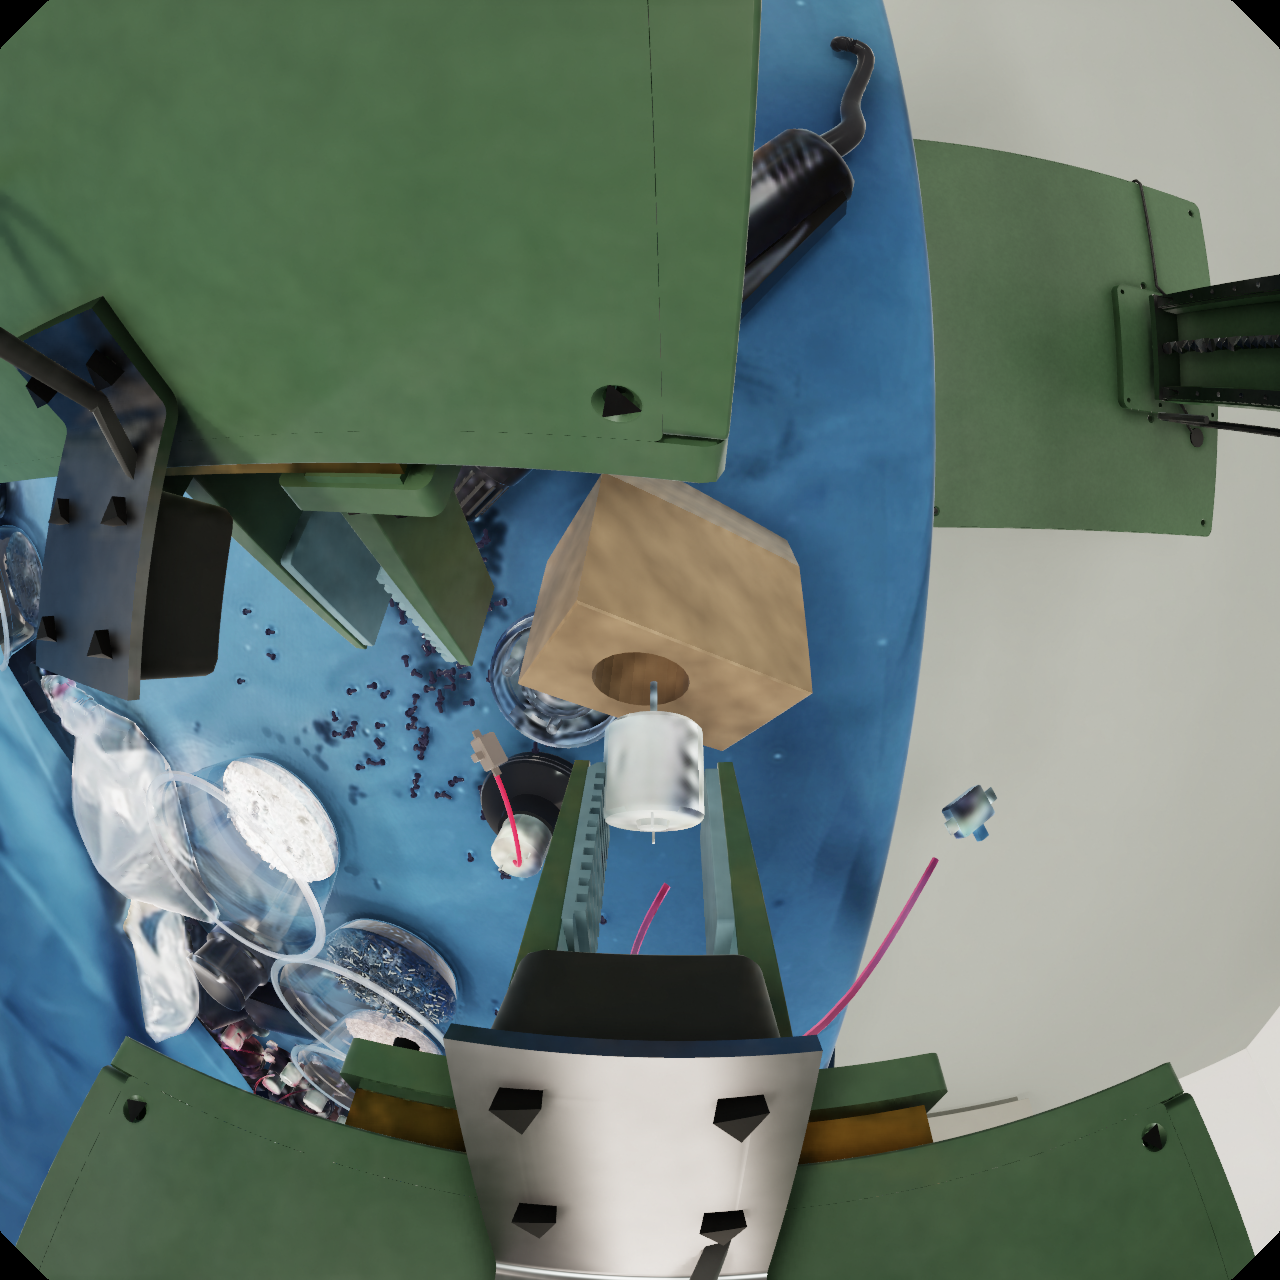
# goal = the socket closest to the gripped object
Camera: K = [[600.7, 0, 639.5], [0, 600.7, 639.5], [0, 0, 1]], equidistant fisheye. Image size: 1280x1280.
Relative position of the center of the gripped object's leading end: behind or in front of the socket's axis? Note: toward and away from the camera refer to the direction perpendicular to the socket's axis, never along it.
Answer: in front
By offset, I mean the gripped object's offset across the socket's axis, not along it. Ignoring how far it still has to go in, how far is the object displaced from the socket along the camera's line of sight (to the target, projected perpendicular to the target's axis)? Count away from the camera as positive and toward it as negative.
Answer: -8.2 mm
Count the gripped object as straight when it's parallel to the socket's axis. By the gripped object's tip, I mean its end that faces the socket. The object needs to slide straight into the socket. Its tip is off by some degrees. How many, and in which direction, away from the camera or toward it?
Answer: 5.7 degrees, toward the camera.
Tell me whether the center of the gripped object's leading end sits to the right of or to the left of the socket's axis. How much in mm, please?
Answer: right, 3.6 mm
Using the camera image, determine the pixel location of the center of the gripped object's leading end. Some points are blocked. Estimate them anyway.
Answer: (653, 682)
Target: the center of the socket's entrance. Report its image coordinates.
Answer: (640, 680)
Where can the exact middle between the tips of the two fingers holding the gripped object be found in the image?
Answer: (653, 803)
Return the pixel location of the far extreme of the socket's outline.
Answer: (638, 705)
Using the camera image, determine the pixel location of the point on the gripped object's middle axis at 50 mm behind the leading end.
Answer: (652, 881)
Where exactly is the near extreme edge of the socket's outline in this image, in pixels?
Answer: (642, 652)
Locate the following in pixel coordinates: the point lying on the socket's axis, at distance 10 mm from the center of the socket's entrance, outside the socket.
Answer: (637, 712)
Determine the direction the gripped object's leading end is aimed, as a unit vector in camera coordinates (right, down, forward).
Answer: [0.02, -0.86, 0.51]
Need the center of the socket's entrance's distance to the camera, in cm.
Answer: 16.3 cm
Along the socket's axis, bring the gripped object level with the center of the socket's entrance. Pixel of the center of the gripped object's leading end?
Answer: (655, 665)
